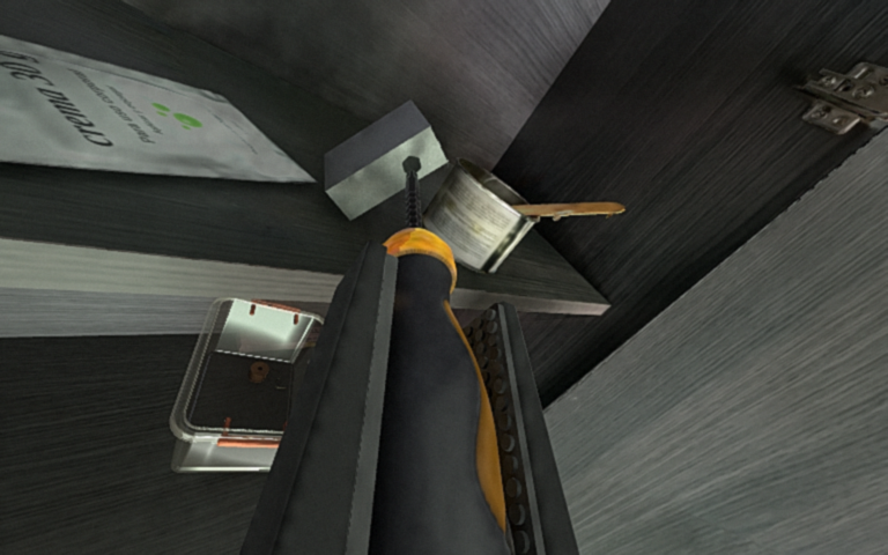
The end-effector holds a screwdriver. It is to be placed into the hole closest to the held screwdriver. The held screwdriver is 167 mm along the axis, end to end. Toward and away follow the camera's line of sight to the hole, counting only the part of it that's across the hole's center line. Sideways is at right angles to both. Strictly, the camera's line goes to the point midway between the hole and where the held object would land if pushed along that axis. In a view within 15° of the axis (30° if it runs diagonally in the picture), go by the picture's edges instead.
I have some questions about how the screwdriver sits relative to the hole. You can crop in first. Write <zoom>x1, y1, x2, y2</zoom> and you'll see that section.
<zoom>370, 110, 490, 230</zoom>
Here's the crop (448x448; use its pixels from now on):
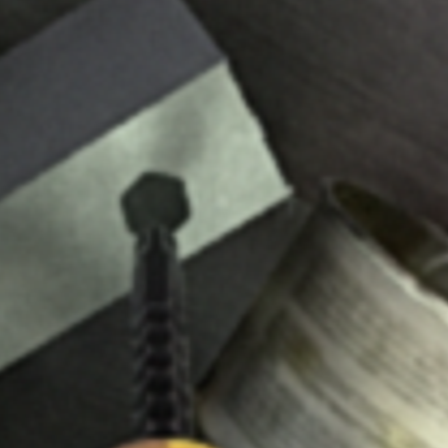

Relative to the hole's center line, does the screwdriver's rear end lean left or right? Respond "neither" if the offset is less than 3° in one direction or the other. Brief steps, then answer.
Leading end at (155, 226)
30 mm back along its center line: (159, 341)
If it were straight, that would be at (206, 334)
The difference has a component of 45.5 px left
At about 8.93 px/mm, that's 45.5 / 8.93 = 5.1 mm
Its rear end leans asin(5.1 / 30) = 10° that way, so its leading end points right
So: Left
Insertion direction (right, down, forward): [-0.26, -0.63, 0.73]
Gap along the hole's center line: 4.3 mm
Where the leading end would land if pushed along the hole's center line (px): (149, 213)
